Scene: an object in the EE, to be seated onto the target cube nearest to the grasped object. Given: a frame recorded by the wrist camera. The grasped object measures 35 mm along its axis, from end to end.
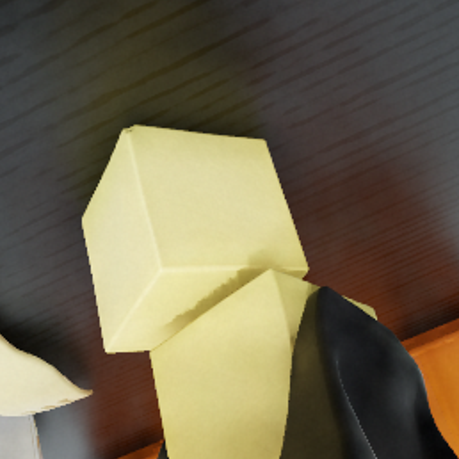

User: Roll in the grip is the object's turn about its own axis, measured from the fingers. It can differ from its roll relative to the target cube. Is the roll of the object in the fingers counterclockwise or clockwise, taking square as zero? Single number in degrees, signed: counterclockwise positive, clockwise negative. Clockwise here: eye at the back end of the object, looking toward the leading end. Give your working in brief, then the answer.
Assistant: Across its leading end, its midline runs from (207, 364) to (325, 287)
Square in the fingers, that would run from (210, 365) to (323, 286)
So it's rolled about 2° clockwise
=> -2
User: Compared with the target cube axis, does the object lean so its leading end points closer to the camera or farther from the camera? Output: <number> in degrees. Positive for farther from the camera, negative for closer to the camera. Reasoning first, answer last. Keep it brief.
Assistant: Leading end at (263, 327)
10 mm back along its center line: (274, 371)
If it were straight, that would be at (277, 372)
The difference has a component of 1.1 px closer to the camera
At about 1.75 px/mm, that's 1.1 / 1.75 = 0.6 mm
Its back end leans asin(0.6 / 10) = 3° that way, so its leading end points farther from the camera
=> +3
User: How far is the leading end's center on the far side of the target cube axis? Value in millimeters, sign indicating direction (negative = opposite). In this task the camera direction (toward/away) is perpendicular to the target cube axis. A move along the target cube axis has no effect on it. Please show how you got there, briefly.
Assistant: Leading end at (263, 327), target cube at (207, 314)
Gap along the axis ≈ 6.8 mm
Pushed straight on, it lands at (255, 299)
Its miss has a component of 0.2 px closer to the camera
Scale that way ≈ 2.06 px/mm
Offset = 0.2 / 2.06 = 0.1 mm
=> -0.1
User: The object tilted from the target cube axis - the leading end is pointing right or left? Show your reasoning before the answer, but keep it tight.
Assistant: Leading end at (263, 327)
10 mm back along its center line: (274, 371)
If it were straight, that would be at (277, 372)
The difference has a component of 2.5 px left
At about 5.02 px/mm, that's 2.5 / 5.02 = 0.5 mm
Its back end leans asin(0.5 / 10) = 3° that way, so its leading end points right
=> Right
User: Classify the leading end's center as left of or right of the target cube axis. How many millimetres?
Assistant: Right, 10.5 mm
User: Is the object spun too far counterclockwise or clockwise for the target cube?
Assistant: Clockwise
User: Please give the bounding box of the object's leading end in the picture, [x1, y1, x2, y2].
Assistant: [148, 264, 373, 376]
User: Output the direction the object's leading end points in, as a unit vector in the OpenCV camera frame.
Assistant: [-0.24, -0.80, 0.56]
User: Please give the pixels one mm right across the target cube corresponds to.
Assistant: 4.8
